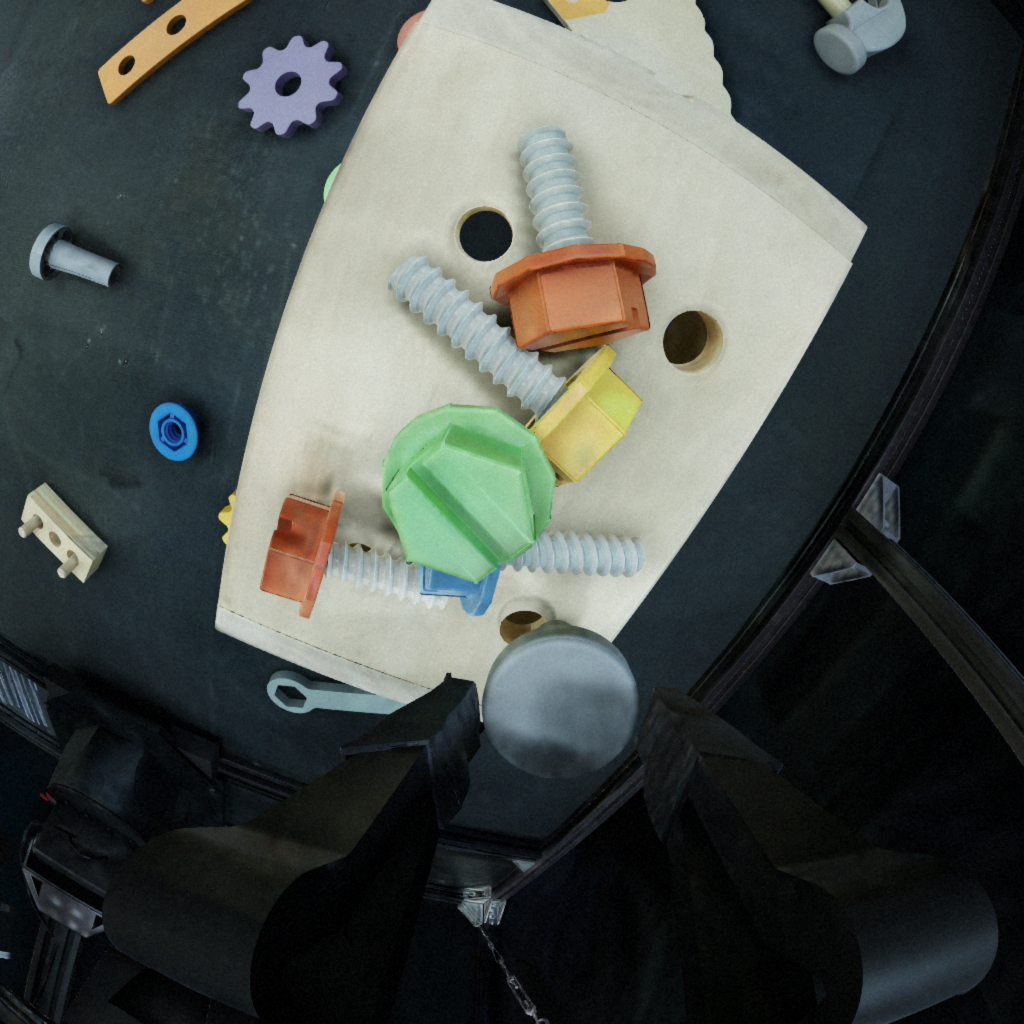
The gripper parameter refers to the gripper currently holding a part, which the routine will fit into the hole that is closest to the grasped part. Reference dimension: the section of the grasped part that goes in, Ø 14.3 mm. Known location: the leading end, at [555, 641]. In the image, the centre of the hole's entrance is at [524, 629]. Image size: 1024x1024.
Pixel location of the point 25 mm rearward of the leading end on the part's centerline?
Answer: [557, 667]
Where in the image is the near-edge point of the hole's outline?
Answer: [522, 610]
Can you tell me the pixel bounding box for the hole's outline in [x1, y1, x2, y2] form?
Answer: [499, 610, 548, 647]
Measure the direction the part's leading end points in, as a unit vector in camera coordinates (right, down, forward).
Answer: [0.06, -0.02, 1.00]
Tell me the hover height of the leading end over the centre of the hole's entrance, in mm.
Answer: 7.0
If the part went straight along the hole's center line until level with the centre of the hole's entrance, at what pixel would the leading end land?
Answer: [554, 626]
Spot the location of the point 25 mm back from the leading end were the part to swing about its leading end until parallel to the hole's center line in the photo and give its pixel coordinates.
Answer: [562, 703]
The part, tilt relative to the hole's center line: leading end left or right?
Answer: right
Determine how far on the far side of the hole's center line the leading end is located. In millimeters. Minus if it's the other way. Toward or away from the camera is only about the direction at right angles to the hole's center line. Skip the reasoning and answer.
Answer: -0.1
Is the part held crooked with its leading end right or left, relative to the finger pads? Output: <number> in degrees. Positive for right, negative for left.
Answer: -1
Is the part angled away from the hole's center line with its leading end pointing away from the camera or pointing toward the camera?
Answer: away
